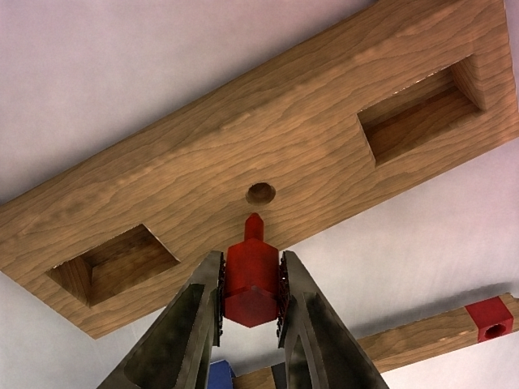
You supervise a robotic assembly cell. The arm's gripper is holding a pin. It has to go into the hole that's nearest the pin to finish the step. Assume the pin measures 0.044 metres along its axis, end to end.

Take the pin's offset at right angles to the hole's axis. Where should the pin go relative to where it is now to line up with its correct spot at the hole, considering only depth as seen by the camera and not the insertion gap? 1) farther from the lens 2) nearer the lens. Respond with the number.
2

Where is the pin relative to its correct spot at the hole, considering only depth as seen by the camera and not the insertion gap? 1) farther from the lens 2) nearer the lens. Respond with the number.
1

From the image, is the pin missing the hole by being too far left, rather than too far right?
Yes

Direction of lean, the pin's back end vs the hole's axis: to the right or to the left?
left

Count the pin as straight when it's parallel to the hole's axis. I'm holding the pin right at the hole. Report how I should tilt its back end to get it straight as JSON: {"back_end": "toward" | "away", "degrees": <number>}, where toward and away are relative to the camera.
{"back_end": "away", "degrees": 5}
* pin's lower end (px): [254, 215]
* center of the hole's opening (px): [260, 194]
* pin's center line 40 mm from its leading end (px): [251, 299]
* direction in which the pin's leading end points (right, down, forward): [0.02, -0.60, 0.80]
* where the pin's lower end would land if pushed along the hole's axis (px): [254, 213]
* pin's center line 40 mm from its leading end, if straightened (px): [278, 301]
